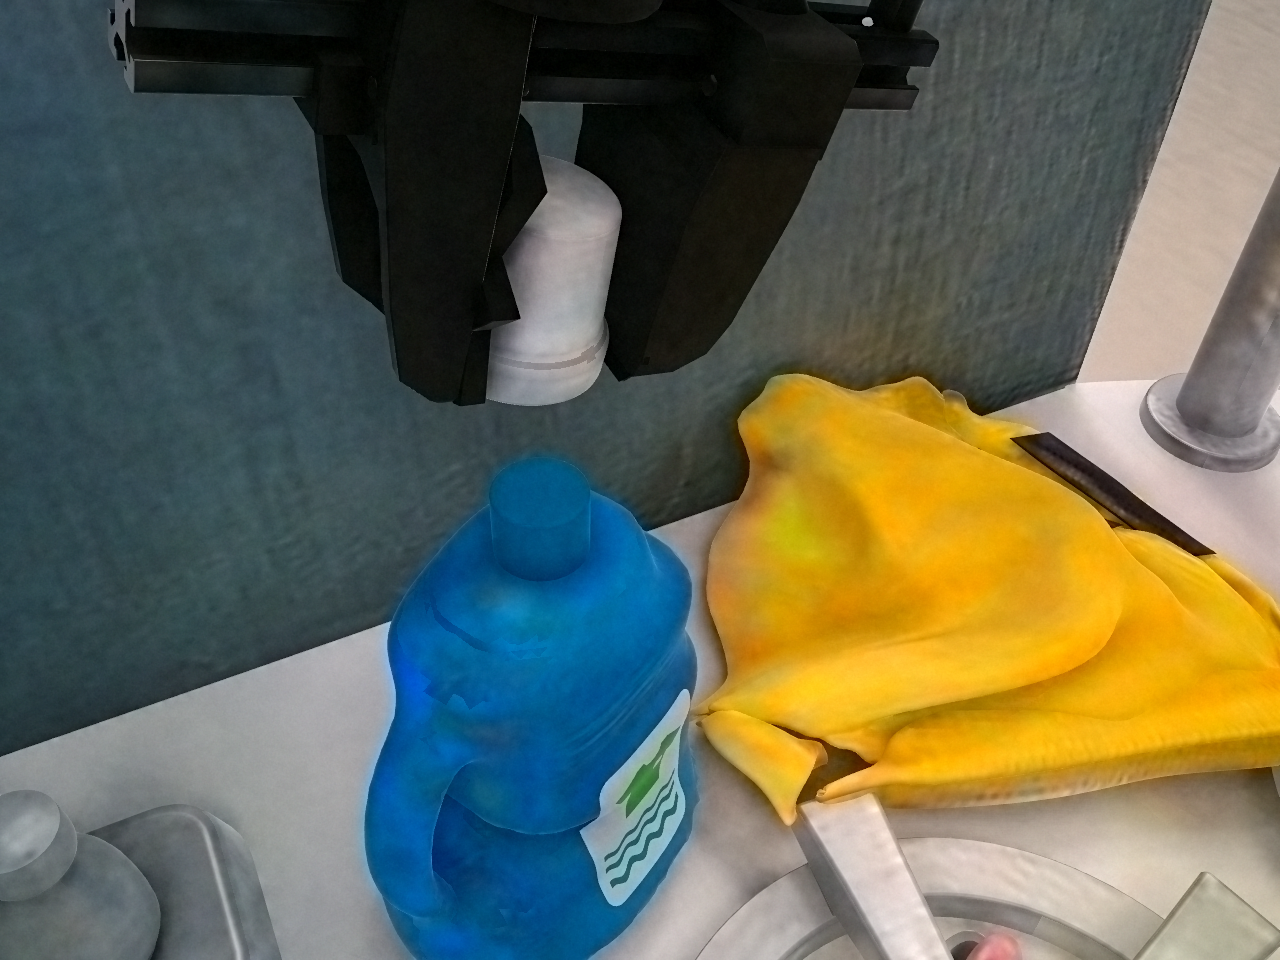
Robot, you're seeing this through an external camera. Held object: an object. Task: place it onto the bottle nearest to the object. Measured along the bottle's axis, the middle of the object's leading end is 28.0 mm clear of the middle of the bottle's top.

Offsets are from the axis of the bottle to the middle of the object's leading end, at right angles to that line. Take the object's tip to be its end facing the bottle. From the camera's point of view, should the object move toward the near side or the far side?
Toward the far side.

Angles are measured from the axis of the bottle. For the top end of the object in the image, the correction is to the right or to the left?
left

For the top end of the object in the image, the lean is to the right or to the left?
right
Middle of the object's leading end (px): (510, 346)
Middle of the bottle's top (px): (539, 489)
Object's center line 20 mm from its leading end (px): (541, 219)
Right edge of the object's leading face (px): (600, 360)
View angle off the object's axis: 53.4°
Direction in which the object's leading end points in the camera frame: [-0.26, 0.71, 0.66]
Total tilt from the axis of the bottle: 13.2°
